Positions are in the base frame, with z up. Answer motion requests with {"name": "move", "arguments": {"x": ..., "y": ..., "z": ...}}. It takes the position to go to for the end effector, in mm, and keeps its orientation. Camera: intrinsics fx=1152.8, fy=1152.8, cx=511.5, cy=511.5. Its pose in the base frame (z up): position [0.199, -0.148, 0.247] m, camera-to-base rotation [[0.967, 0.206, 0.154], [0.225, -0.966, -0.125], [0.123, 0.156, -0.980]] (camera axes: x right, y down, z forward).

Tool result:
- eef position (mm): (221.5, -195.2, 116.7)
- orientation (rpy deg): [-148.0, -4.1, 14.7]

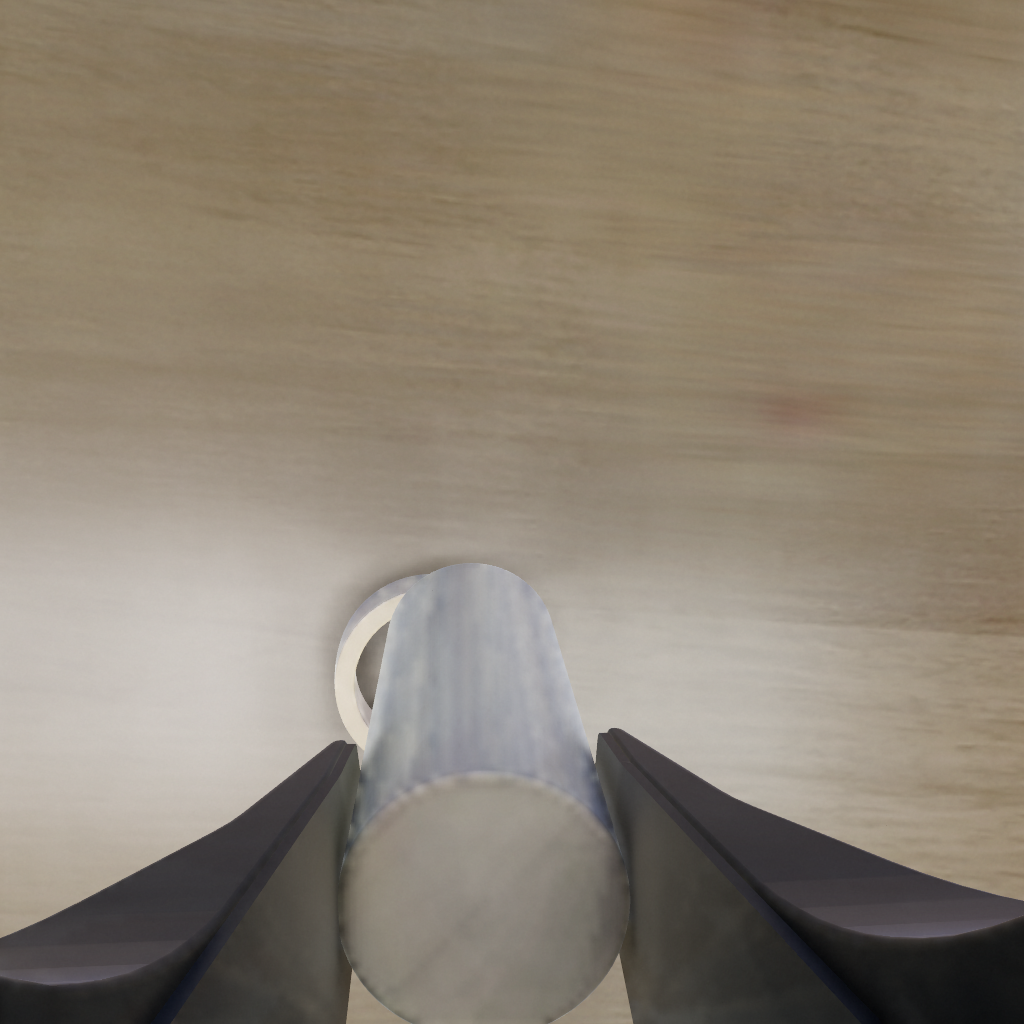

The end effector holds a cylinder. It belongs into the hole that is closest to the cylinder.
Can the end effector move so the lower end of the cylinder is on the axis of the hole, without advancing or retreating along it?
{"name": "move", "arguments": {"x": 221.0, "y": -214.2, "z": 116.7}}

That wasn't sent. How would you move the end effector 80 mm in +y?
{"name": "move", "arguments": {"x": 221.5, "y": -115.2, "z": 116.7}}
